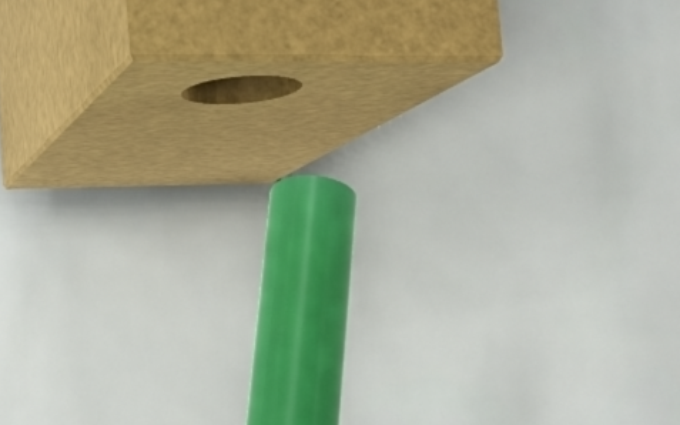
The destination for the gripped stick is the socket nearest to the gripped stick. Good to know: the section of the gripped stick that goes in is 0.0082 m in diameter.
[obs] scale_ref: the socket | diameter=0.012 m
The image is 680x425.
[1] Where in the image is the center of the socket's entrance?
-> (241, 90)
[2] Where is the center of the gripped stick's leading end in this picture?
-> (313, 196)
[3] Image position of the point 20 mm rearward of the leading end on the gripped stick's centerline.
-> (293, 401)
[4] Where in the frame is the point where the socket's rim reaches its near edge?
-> (239, 76)
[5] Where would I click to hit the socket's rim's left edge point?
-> (179, 95)
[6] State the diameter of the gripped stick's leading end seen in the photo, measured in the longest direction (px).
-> 87 px
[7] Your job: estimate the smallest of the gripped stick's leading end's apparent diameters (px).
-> 41 px
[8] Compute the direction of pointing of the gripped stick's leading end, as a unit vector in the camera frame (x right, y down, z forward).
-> [0.10, -0.91, 0.39]
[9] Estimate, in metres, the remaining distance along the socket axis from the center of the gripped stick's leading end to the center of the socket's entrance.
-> 0.0120 m
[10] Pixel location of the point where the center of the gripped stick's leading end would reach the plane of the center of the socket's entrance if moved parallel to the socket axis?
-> (302, 67)
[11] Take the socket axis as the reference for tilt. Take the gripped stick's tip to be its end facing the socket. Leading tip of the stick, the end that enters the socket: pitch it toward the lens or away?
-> Toward the lens
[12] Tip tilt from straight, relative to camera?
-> 19° away from the camera.
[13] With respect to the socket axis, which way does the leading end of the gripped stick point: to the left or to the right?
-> Right
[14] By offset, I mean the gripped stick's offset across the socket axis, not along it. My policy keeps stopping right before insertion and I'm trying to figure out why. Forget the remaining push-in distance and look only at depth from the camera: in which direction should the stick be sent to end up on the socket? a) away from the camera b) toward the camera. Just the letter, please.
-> a
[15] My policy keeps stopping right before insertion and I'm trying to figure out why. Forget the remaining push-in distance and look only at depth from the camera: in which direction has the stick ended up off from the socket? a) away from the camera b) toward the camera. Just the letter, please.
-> b
